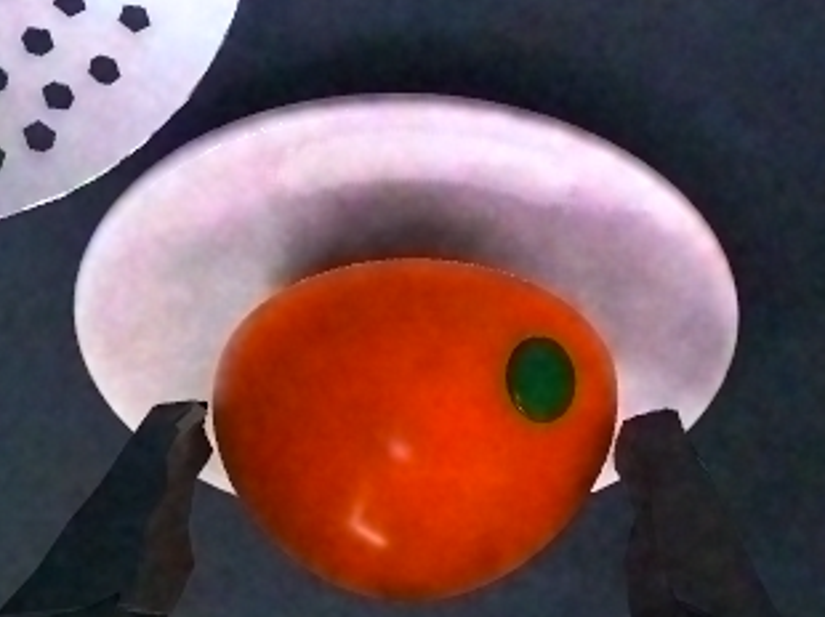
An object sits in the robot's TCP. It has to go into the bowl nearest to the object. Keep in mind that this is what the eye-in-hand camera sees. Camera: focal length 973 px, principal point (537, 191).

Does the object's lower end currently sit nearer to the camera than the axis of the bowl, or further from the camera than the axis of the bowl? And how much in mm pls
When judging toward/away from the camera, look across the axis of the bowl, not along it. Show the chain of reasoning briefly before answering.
Leading end at (419, 397), bowl at (415, 366)
Gap along the axis ≈ 8.5 mm
Pushed straight in, it lands at (421, 351)
Its miss has a component of 14.7 px nearer to the camera
Scale that way ≈ 4.1 px/mm
Offset = 14.7 / 4.1 = 3.6 mm
Answer: 3.6 mm nearer
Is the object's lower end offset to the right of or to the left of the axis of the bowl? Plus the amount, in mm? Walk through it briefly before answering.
Leading end at (419, 397), bowl at (415, 366)
Gap along the axis ≈ 8.5 mm
Pushed straight in, it lands at (421, 351)
Its miss has a component of 5.0 px to the right
Scale that way ≈ 6.55 px/mm
Offset = 5.0 / 6.55 = 0.8 mm
Answer: 0.8 mm right
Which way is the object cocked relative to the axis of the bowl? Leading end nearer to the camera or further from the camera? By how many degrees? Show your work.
Leading end at (419, 397)
20 mm back along its center line: (413, 521)
If it were straight, that would be at (414, 523)
The difference has a component of 2.0 px nearer to the camera
At about 3.97 px/mm, that's 2.0 / 3.97 = 0.5 mm
Its rear end leans asin(0.5 / 20) = 1° that way, so its leading end points further from the camera
Answer: 1° further
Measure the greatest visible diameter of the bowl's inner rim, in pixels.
599
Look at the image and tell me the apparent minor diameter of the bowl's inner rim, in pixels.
376
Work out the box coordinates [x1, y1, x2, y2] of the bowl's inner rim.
[105, 139, 704, 516]
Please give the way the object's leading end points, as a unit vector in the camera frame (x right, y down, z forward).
[-0.05, -0.65, 0.76]
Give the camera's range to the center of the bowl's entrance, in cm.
15.4 cm
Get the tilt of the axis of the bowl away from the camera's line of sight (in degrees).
52
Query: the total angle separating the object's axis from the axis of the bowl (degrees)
1
